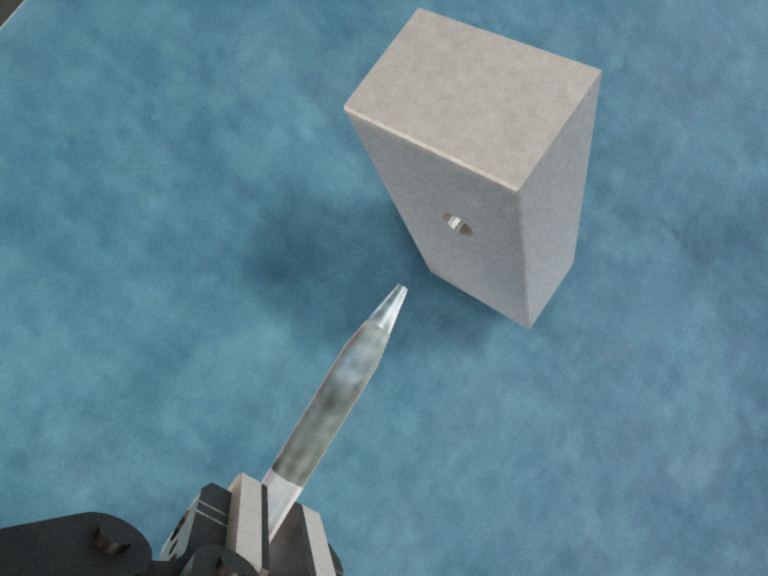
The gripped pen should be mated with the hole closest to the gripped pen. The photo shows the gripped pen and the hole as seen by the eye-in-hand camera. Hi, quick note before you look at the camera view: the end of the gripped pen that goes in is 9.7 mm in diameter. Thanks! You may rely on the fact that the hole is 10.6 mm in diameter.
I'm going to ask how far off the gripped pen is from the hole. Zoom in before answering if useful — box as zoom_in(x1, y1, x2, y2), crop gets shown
zoom_in(310, 140, 570, 400)
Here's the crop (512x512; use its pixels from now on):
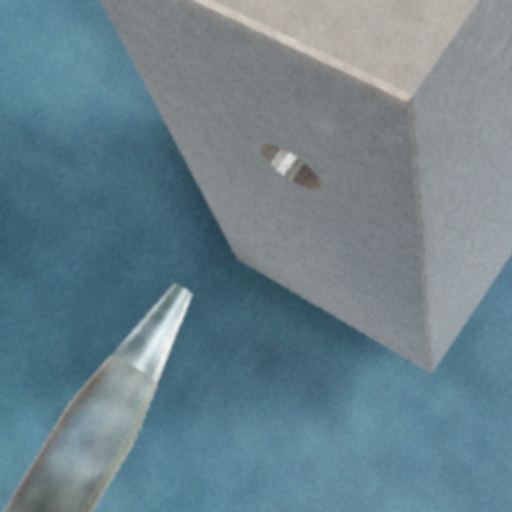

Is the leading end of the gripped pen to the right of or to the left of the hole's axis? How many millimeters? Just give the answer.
2.4 mm left

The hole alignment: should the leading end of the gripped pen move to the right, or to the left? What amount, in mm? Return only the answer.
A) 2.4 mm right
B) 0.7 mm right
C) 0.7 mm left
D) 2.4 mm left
A

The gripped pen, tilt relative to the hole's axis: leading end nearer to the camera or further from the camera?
further

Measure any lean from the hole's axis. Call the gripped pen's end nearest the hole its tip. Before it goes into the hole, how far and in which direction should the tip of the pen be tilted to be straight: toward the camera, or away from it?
3.9° toward the camera

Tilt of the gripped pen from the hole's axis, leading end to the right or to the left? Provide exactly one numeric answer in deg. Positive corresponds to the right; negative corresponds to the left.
-3.9

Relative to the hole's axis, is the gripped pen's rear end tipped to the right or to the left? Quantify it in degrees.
3.9° right

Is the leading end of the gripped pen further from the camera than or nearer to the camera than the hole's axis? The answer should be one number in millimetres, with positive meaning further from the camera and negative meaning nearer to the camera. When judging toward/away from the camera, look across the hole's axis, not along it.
-8.5

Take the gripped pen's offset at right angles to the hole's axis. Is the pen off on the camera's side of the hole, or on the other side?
the camera's side

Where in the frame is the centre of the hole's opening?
(290,167)

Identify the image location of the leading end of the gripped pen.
(182,289)

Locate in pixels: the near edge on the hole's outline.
(297,157)

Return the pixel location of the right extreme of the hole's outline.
(321,188)

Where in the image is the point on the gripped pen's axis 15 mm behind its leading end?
(123,387)

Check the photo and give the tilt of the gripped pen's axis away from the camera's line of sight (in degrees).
77.8

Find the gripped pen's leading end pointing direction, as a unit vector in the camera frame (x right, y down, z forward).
[0.51, -0.84, 0.19]

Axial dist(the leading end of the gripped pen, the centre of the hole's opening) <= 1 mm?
no

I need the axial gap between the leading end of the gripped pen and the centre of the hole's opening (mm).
24.6

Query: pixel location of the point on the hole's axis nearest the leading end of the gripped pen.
(192,307)

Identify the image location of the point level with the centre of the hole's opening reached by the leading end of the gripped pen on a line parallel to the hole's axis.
(287,141)

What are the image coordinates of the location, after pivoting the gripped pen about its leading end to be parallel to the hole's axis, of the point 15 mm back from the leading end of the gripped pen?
(116,383)
